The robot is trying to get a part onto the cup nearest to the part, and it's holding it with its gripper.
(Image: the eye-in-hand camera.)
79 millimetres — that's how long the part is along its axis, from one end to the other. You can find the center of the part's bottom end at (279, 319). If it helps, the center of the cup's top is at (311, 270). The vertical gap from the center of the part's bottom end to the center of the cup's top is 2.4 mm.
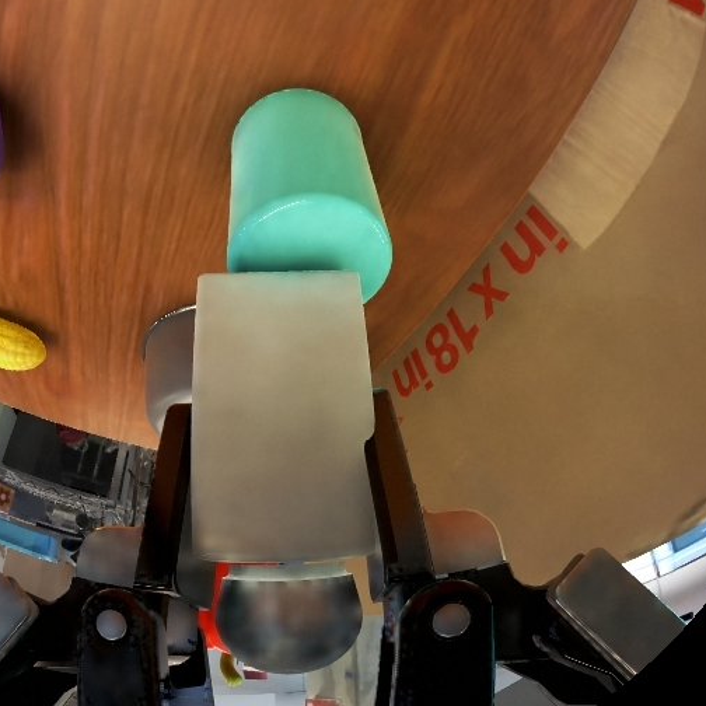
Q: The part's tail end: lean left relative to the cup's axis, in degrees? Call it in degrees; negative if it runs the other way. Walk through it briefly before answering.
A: Leading end at (279, 319)
50 mm back along its center line: (285, 528)
If it were straight, that would be at (281, 526)
The difference has a component of 2.9 px right
At about 5.56 px/mm, that's 2.9 / 5.56 = 0.5 mm
Its tail end leans asin(0.5 / 50) = 1° that way, so its leading end points left
So: -1

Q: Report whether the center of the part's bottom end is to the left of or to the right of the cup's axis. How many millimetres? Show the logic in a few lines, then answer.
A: Leading end at (279, 319), cup at (311, 270)
Gap along the axis ≈ 2.4 mm
Pushed straight on, it lands at (278, 311)
Its miss has a component of 34.6 px left
Scale that way ≈ 4.16 px/mm
Offset = 34.6 / 4.16 = 8.3 mm
So: 8.3 mm left

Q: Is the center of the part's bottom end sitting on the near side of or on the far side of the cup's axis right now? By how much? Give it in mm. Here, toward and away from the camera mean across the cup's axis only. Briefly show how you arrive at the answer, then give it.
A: Leading end at (279, 319), cup at (311, 270)
Gap along the axis ≈ 2.4 mm
Pushed straight on, it lands at (278, 311)
Its miss has a component of 39.1 px to the far side
Scale that way ≈ 2.92 px/mm
Offset = 39.1 / 2.92 = 13.4 mm
So: 13.4 mm to the far side

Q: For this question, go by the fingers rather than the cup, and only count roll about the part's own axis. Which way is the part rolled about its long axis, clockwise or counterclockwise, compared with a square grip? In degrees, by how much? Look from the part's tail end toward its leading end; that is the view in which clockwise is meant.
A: 6 degrees clockwise

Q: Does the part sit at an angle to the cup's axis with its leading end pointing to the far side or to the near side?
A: Near side
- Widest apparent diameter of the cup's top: 165 px
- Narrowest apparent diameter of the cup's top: 124 px
